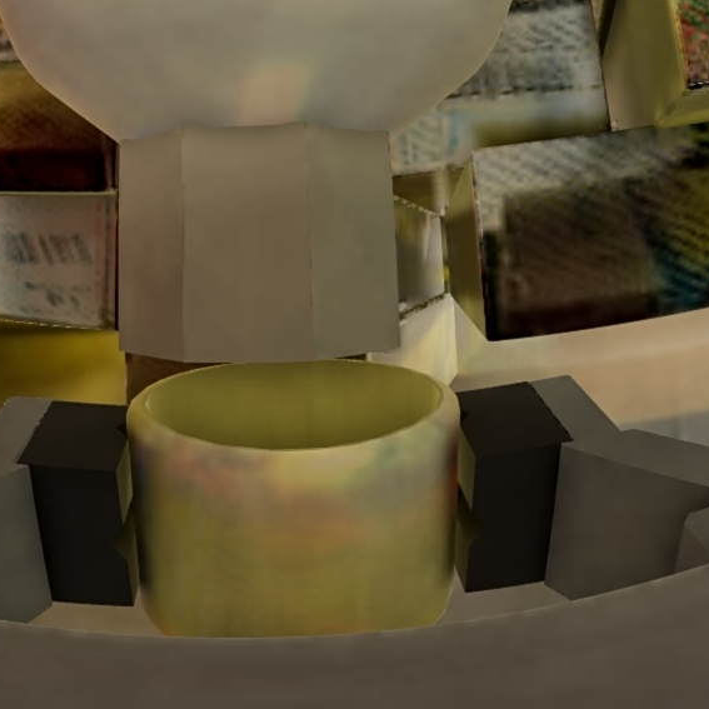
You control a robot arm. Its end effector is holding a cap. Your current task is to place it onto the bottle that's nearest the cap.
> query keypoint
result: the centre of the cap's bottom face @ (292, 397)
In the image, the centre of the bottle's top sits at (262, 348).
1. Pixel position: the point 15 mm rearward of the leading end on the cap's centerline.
(295, 520)

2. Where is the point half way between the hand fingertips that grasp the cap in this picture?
(292, 450)

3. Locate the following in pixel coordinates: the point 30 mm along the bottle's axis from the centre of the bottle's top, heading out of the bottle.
(269, 615)

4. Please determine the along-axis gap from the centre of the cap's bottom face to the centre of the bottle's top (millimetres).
5.7 mm

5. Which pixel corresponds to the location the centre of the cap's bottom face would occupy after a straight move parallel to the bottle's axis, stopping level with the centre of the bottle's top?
(291, 344)

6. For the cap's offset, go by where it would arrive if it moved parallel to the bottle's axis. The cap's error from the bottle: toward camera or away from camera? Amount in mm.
Away from camera, 2.8 mm.

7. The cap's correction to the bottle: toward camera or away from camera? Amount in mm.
Toward camera, 2.8 mm.

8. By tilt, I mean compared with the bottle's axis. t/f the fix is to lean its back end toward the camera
true

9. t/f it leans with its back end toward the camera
false

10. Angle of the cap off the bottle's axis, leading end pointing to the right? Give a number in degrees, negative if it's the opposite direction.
0
